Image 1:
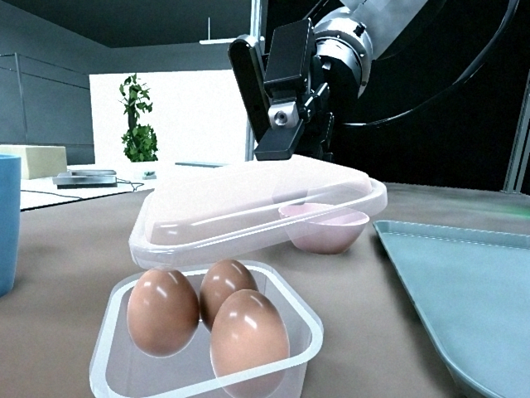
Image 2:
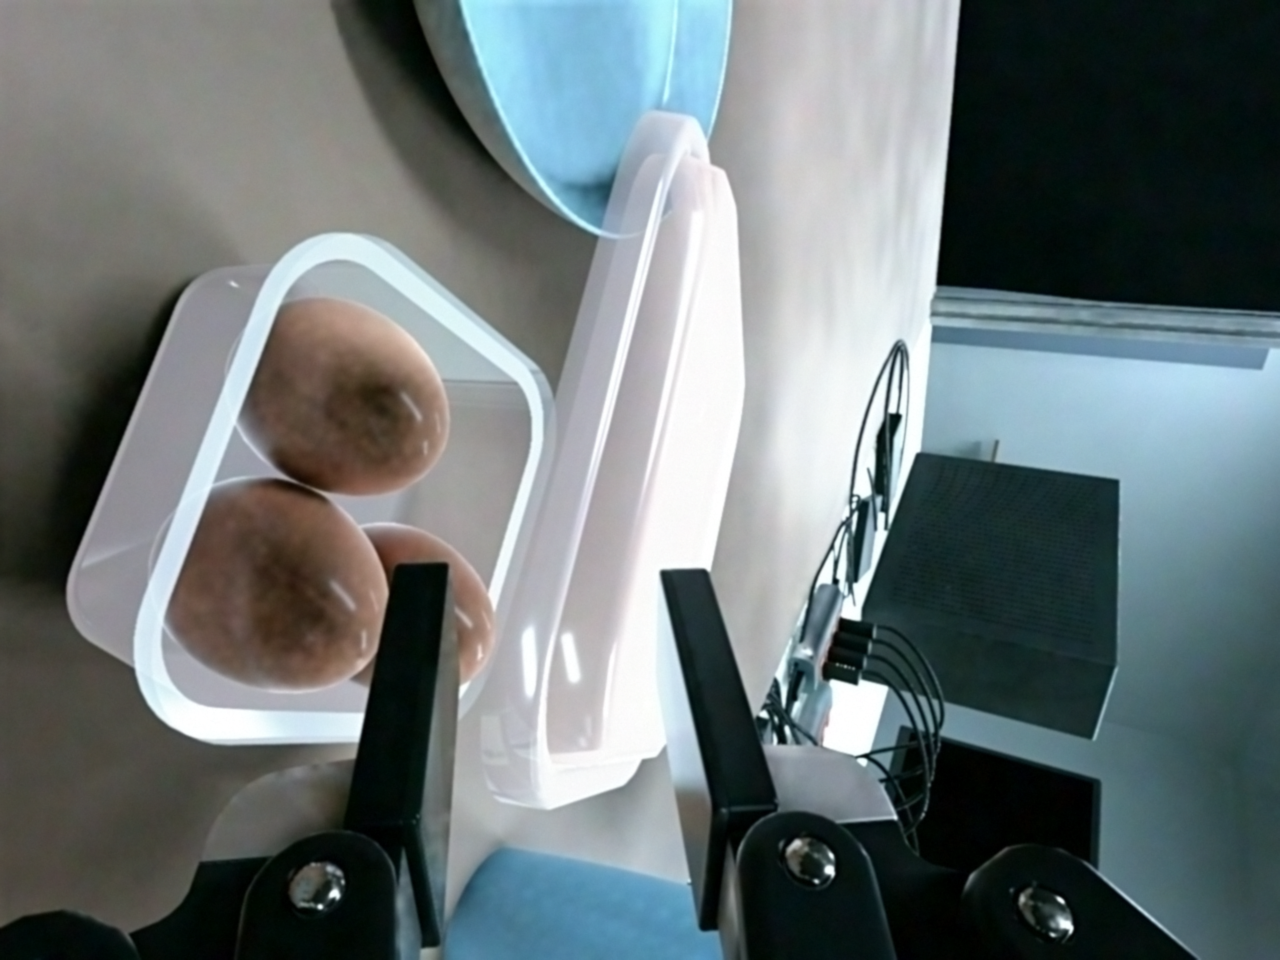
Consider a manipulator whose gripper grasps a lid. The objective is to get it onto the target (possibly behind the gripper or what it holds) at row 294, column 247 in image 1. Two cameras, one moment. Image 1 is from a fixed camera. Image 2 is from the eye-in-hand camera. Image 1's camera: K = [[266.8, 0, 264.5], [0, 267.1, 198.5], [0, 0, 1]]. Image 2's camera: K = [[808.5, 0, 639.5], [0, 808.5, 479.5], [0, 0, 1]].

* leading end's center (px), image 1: [250, 200]
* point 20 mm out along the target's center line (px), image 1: [248, 257]
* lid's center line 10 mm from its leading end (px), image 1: [247, 181]
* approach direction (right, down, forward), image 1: [-0.05, 0.98, 0.19]
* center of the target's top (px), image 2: [431, 432]
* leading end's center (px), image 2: [630, 494]
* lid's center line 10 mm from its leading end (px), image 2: [685, 504]
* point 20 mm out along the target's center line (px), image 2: [511, 446]
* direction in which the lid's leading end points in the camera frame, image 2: [-0.97, -0.17, 0.20]
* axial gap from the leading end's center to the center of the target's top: 48.3 mm
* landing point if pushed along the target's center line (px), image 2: [418, 455]
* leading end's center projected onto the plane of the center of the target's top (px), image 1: [246, 288]
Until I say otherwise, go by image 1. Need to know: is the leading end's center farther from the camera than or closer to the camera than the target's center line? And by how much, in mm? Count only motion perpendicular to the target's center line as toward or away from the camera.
farther, 5.6 mm
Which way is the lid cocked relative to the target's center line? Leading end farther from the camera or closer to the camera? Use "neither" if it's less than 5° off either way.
farther
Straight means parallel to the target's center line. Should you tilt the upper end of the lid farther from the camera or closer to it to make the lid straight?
farther
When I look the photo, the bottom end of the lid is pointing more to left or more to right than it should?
right
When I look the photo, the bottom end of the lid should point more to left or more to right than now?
left
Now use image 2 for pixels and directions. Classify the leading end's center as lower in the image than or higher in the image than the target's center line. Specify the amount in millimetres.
lower, 5.0 mm
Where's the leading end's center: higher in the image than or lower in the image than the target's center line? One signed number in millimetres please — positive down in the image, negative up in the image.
5.0
